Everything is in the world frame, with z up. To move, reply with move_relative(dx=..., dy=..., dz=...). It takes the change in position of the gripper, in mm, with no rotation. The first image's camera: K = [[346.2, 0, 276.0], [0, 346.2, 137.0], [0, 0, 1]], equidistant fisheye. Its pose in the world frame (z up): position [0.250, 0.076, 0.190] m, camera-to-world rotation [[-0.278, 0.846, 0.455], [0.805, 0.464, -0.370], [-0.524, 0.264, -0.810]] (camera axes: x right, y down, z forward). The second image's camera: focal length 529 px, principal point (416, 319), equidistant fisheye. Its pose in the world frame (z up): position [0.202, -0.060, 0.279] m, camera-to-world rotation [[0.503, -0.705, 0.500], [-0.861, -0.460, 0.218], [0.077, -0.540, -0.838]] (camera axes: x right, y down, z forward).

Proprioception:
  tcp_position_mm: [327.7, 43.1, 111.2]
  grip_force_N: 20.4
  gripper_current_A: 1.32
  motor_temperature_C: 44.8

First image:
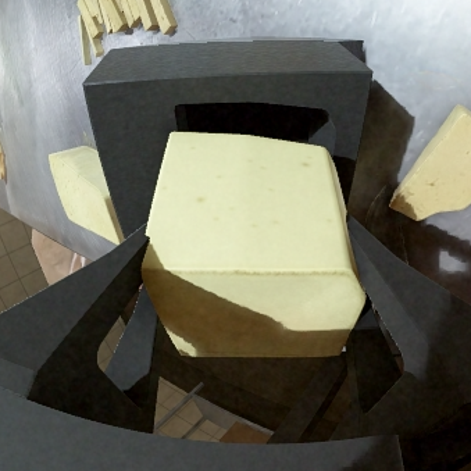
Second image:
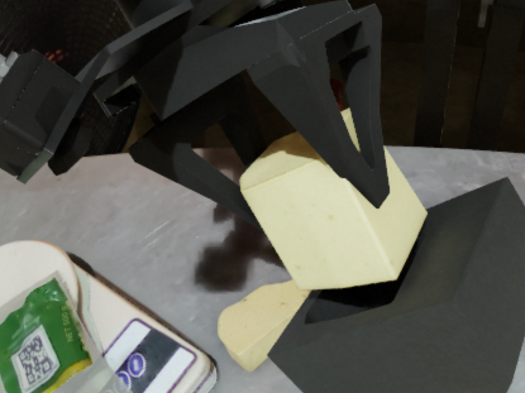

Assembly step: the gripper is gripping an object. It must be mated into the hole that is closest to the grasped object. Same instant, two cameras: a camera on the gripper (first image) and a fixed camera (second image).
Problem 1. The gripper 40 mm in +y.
move_relative(dx=0.0, dy=40.0, dz=0.0)
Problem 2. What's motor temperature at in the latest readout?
44.8 C
